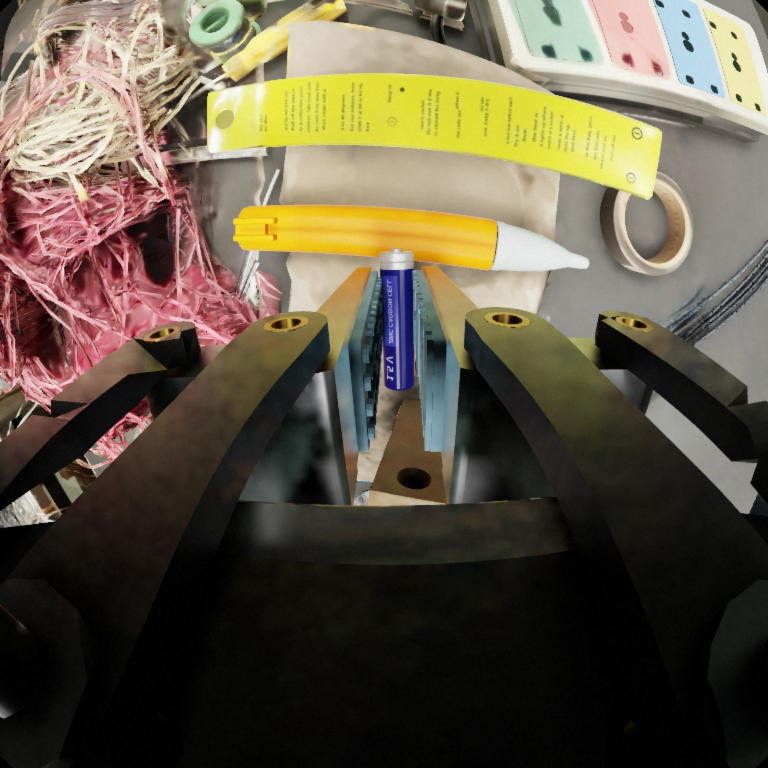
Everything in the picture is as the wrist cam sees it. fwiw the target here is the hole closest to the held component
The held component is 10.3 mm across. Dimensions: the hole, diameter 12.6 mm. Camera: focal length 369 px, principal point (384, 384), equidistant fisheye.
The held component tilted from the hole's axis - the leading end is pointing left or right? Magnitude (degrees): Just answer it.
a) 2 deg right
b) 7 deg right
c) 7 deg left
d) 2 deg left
b
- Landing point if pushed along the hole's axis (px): (390, 463)
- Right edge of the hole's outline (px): (431, 480)
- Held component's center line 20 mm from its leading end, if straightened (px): (406, 326)
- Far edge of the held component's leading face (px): (401, 378)
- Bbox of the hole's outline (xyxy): [396, 467, 431, 489]

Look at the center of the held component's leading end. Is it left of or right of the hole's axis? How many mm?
9.3 mm left

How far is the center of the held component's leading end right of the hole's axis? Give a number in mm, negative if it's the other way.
-9.3

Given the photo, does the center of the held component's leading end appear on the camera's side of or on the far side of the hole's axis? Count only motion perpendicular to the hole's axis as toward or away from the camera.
Far side

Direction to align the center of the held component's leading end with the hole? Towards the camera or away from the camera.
Towards
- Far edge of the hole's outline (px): (415, 467)
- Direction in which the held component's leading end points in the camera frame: [0.04, 0.92, 0.40]
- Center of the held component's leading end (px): (399, 384)
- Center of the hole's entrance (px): (414, 478)
